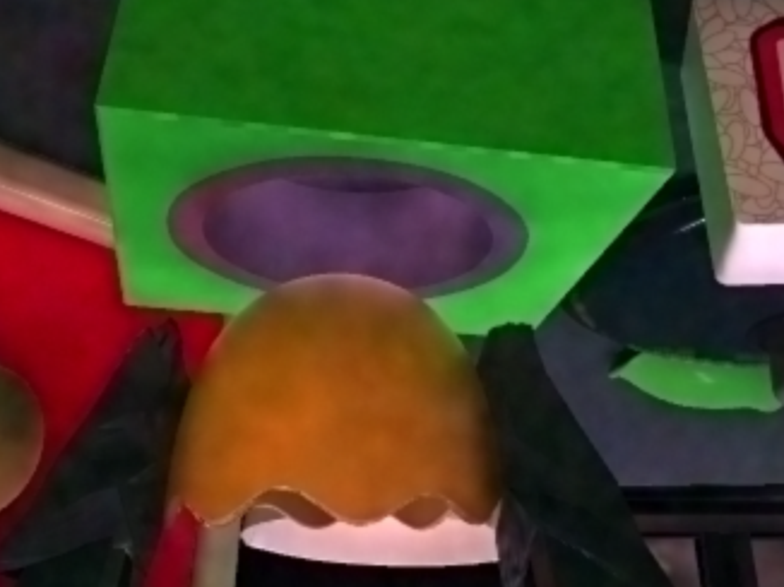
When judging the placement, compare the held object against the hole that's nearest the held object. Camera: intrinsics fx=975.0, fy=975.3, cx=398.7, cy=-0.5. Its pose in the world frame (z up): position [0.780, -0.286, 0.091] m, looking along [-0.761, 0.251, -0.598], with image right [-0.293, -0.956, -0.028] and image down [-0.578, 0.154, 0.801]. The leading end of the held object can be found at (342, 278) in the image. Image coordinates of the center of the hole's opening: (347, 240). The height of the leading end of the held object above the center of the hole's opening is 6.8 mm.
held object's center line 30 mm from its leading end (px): (332, 518)
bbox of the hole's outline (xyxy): [202, 174, 493, 292]
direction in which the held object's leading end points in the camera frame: [0.01, -0.87, 0.49]
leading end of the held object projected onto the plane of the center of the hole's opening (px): (345, 232)

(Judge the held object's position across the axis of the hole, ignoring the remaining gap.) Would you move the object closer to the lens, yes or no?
No

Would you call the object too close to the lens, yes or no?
Yes

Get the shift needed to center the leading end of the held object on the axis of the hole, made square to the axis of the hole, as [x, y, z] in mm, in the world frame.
[-2.7, 0.6, 0.0]

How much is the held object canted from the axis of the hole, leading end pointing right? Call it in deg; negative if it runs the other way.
-1

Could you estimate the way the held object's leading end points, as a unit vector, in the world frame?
[0.13, -0.02, -0.99]

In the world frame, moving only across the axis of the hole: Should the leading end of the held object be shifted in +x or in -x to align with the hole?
-x

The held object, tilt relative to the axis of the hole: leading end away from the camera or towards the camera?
towards
